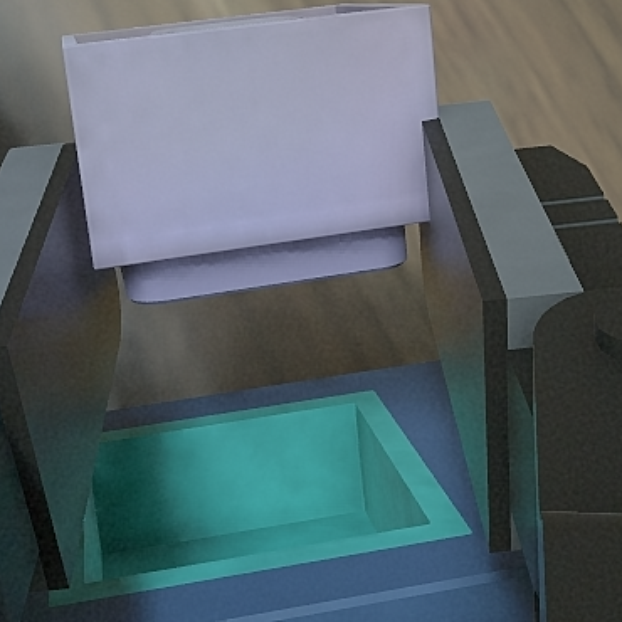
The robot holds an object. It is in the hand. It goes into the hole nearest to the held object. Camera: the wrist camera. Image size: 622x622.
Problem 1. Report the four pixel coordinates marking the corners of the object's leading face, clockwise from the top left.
[115, 248], [347, 215], [416, 266], [129, 310]
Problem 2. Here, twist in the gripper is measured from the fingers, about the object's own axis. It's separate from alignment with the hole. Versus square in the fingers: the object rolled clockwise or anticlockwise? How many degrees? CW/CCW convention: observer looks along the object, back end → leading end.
Anticlockwise, 12°
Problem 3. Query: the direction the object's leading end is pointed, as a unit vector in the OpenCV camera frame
[0.11, 0.97, 0.20]
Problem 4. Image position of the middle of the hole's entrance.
[239, 480]
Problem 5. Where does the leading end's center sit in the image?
[252, 257]
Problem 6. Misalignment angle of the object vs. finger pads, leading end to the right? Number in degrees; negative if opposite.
0
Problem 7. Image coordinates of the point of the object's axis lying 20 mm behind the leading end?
[230, 60]
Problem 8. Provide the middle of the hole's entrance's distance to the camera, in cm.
12.6 cm
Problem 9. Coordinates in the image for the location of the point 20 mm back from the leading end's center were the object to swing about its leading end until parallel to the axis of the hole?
[230, 61]
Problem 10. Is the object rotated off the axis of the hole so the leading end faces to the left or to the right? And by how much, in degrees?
0°
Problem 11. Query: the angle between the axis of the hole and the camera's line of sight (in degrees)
65°
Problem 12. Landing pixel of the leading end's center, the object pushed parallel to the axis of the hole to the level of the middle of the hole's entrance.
[276, 474]
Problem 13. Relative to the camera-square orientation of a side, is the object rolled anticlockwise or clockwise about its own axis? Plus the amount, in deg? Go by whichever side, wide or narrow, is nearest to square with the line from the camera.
Anticlockwise, 8°
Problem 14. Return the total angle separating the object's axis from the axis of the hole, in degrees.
1°
